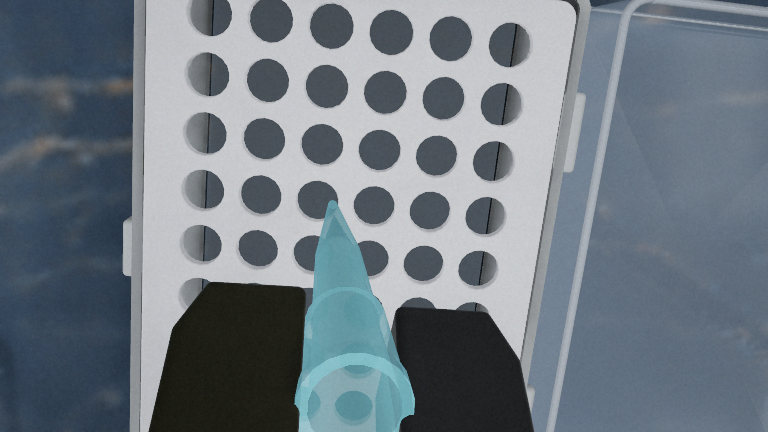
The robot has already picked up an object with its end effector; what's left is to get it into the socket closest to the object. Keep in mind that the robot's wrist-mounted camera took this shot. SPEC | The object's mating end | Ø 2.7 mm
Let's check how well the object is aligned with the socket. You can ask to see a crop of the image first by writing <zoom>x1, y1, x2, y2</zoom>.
<zoom>260, 100, 410, 250</zoom>
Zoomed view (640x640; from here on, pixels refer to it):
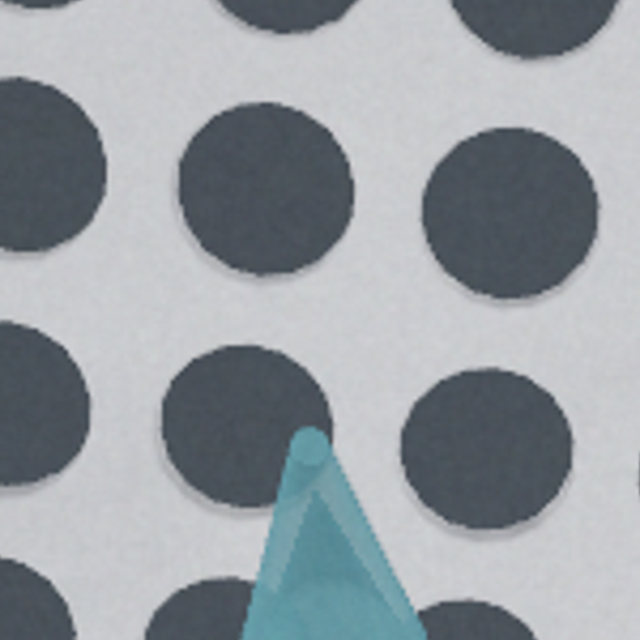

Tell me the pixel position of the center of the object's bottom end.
(310, 446)

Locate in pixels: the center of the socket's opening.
(244, 433)

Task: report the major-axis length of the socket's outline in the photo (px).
178

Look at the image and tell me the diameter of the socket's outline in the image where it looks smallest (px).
171

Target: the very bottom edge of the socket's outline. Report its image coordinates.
(247, 519)

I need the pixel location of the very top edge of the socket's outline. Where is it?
(242, 345)

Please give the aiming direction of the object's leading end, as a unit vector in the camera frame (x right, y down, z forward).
[-0.10, -0.24, 0.97]

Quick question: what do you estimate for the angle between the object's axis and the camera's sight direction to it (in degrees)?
13

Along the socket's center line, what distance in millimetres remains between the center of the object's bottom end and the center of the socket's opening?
Can't tell exactly from nearly end-on: about 1 to 14 mm. A side view would settle it.

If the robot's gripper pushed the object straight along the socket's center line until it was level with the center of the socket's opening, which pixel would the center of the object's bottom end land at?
(317, 413)

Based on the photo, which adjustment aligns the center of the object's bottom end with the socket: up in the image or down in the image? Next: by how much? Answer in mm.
0.9 mm down

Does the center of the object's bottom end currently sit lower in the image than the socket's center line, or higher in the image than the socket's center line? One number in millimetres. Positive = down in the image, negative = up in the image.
-0.9

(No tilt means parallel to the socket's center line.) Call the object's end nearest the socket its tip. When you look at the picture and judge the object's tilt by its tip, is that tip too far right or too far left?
The tip is too far left.

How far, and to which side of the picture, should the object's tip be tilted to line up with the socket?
5° to the right

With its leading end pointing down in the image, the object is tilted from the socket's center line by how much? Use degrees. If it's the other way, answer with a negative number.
0

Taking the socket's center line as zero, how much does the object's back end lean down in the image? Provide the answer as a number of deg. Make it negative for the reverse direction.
0
